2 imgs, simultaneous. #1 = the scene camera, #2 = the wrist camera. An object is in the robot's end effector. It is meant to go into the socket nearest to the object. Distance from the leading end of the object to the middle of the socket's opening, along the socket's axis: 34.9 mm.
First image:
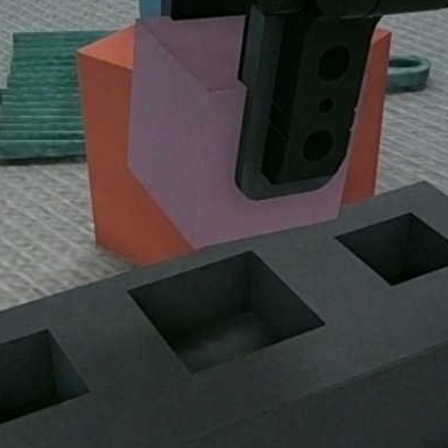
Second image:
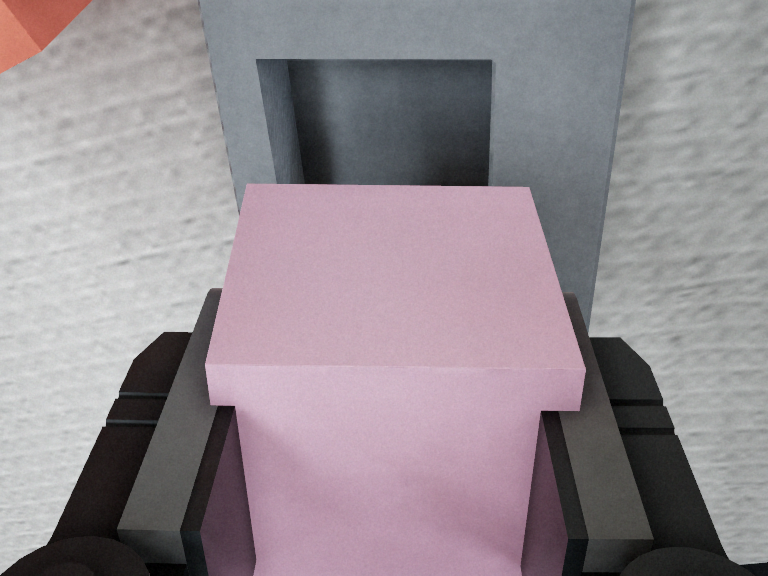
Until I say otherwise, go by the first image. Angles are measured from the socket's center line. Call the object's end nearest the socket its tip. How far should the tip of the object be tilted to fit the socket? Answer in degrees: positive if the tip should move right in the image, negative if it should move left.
+6°
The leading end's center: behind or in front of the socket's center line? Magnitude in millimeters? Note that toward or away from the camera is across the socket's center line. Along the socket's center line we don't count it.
4 mm in front
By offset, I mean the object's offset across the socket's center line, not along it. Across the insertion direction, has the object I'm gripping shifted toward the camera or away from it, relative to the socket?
It has shifted toward the camera.
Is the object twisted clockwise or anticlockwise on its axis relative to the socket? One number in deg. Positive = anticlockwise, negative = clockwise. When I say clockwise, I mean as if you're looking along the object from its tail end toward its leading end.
-2
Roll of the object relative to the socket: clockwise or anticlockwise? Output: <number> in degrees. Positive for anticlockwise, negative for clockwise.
-2
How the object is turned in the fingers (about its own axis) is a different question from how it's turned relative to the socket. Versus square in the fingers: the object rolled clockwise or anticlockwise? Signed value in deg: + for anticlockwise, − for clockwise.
1
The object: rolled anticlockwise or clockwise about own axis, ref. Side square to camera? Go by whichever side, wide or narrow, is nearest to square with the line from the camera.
anticlockwise
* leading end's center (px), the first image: (230, 191)
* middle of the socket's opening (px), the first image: (224, 306)
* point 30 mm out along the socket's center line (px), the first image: (223, 201)
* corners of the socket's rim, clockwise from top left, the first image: (123, 290), (251, 250), (329, 324), (191, 374)
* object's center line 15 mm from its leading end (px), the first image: (238, 130)
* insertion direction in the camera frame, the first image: [0.01, 0.78, 0.63]
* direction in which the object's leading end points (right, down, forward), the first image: [-0.10, 0.76, 0.64]
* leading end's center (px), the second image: (391, 301)
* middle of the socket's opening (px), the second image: (381, 164)
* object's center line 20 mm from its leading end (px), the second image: (388, 401)
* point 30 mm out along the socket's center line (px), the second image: (362, 275)
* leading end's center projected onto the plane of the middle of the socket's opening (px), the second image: (406, 167)
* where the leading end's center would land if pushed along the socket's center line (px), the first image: (230, 316)
